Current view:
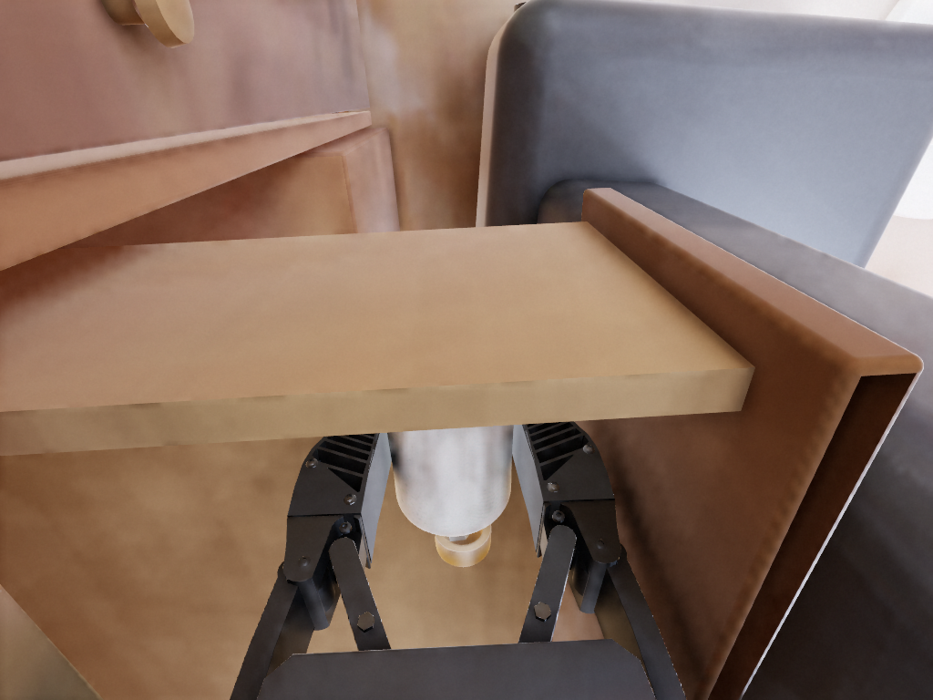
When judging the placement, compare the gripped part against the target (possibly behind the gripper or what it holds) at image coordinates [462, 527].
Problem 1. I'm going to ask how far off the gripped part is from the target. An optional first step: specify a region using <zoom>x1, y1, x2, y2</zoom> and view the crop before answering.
<zoom>390, 400, 560, 570</zoom>
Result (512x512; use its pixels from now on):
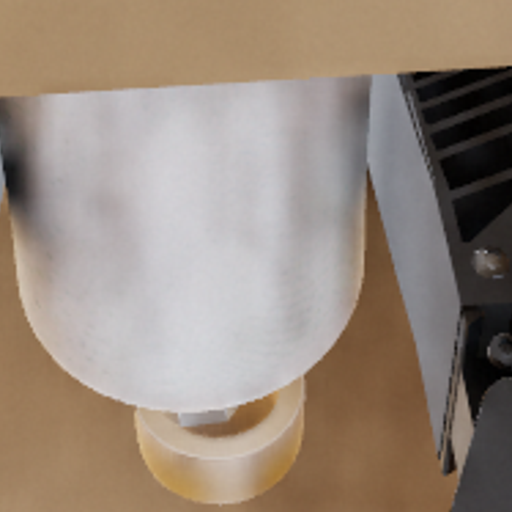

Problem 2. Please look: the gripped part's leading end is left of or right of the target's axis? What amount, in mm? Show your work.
Leading end at (197, 377), target at (218, 383)
Gap along the axis ≈ 1.4 mm
Pushed straight in, it lands at (197, 383)
Its miss has a component of 20.1 px left
Scale that way ≈ 6.37 px/mm
Offset = 20.1 / 6.37 = 3.2 mm
Final answer: 3.2 mm left

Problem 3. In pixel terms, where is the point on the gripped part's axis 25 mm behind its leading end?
(191, 262)

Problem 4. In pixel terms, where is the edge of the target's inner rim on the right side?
(280, 378)

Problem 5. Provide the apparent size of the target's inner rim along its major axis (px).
125

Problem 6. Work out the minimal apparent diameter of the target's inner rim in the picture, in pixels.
104

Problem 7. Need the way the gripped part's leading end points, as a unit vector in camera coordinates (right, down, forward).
[0.02, 0.87, 0.50]

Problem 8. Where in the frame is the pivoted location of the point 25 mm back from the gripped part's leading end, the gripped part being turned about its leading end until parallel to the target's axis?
(191, 261)

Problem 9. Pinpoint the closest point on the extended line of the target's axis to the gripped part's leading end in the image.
(217, 377)
